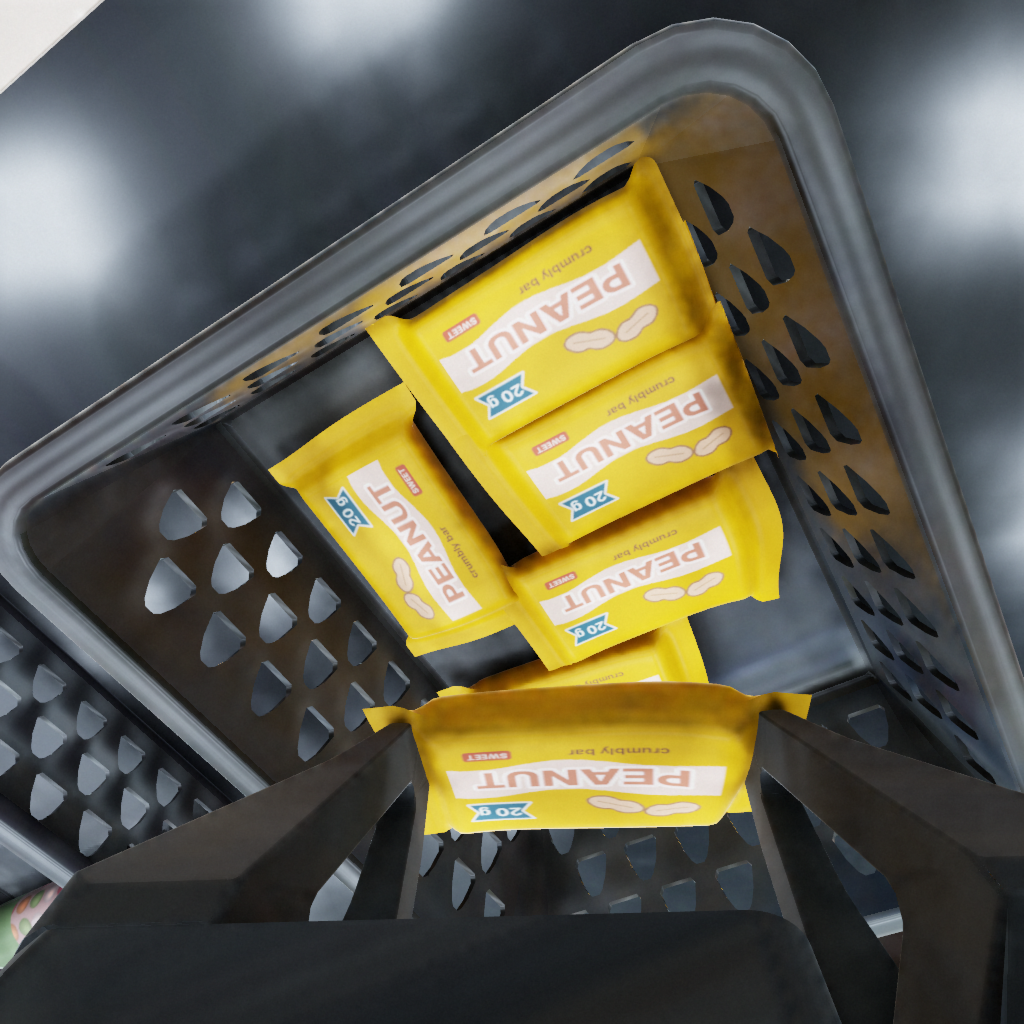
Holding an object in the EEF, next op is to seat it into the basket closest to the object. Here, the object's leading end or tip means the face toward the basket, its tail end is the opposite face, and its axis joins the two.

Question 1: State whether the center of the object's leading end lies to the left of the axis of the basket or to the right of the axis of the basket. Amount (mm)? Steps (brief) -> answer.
Leading end at (582, 732), basket at (590, 724)
Gap along the axis ≈ 3.2 mm
Pushed straight in, it lands at (581, 720)
Its miss has a component of 8.3 px to the left
Scale that way ≈ 4.98 px/mm
Offset = 8.3 / 4.98 = 1.7 mm
=> Left, 1.7 mm
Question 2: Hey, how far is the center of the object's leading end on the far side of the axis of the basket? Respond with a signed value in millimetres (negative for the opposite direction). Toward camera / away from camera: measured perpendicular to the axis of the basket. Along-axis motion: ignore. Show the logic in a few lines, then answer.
Leading end at (582, 732), basket at (590, 724)
Gap along the axis ≈ 3.2 mm
Pushed straight in, it lands at (581, 720)
Its miss has a component of 3.8 px nearer to the camera
Scale that way ≈ 3.59 px/mm
Offset = 3.8 / 3.59 = 1.1 mm
=> -1.1
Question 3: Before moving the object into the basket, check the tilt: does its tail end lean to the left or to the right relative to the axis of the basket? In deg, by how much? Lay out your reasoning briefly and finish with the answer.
Leading end at (582, 732)
10 mm back along its center line: (584, 778)
If it were straight, that would be at (585, 773)
The difference has a component of 1.2 px to the left
At about 5.39 px/mm, that's 1.2 / 5.39 = 0.2 mm
Its tail end leans asin(0.2 / 10) = 1° that way, so its leading end points to the right
=> Left, 1°
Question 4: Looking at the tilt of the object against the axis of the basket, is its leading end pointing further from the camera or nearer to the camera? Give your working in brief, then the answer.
Leading end at (582, 732)
10 mm back along its center line: (584, 778)
If it were straight, that would be at (585, 773)
The difference has a component of 5.0 px further from the camera
At about 3.69 px/mm, that's 5.0 / 3.69 = 1.4 mm
Its tail end leans asin(1.4 / 10) = 8° that way, so its leading end points nearer to the camera
=> Nearer
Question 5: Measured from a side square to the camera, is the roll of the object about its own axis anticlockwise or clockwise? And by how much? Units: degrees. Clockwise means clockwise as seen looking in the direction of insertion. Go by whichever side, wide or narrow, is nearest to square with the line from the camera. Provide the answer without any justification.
Anticlockwise, 2°
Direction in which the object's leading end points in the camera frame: [0.04, -0.61, 0.79]
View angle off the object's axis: 55°
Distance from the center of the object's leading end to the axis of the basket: 2.0 mm
